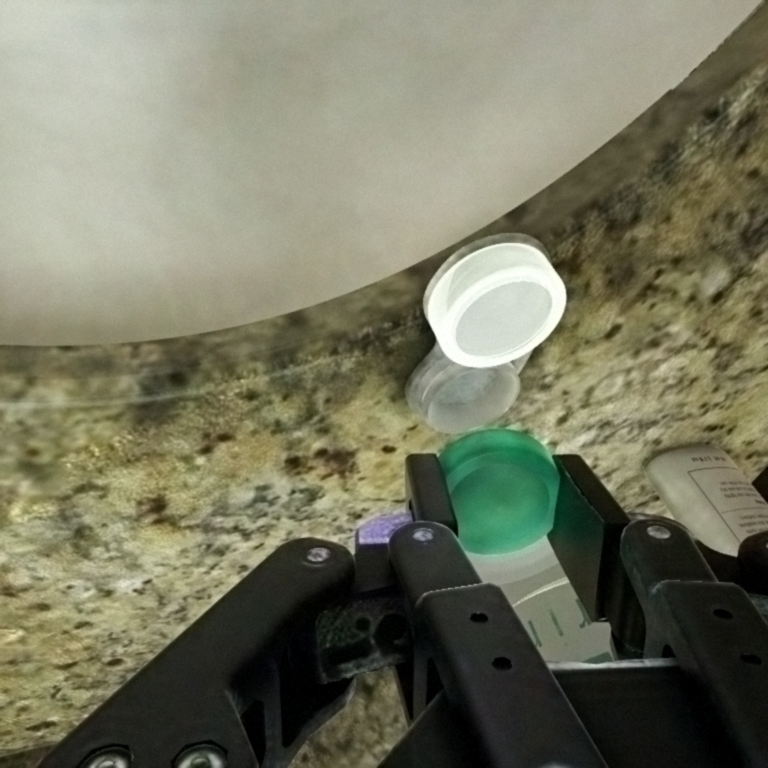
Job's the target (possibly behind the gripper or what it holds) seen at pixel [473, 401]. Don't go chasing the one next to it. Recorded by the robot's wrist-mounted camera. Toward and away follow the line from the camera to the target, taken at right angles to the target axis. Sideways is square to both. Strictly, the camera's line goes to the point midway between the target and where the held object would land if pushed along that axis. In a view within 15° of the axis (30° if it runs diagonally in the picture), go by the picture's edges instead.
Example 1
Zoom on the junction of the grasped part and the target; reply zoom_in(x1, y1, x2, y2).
zoom_in(350, 280, 600, 530)
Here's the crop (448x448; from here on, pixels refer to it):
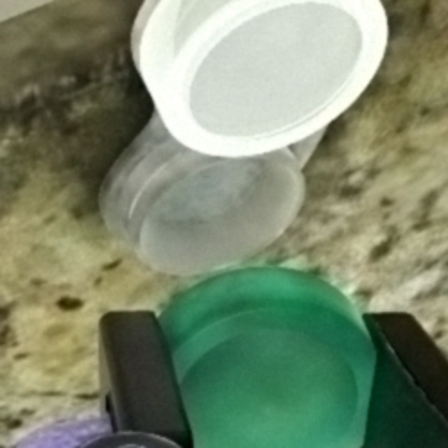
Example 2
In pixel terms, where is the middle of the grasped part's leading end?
[253, 362]
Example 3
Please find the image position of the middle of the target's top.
[220, 217]
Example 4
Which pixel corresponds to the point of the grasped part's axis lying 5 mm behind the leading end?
[260, 385]
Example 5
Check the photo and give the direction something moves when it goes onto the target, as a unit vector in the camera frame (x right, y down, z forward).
[-0.28, -0.73, 0.62]
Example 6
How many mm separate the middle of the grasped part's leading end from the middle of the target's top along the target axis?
24.0 mm
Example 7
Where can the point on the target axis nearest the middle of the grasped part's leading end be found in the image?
[285, 351]
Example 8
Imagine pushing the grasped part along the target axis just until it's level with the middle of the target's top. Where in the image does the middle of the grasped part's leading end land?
[191, 227]
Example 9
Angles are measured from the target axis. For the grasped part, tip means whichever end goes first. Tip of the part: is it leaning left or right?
Right.
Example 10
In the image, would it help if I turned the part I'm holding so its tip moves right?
No
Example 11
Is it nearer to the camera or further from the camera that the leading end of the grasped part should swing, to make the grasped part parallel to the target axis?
nearer
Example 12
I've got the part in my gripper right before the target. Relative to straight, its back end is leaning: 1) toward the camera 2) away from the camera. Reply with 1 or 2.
1
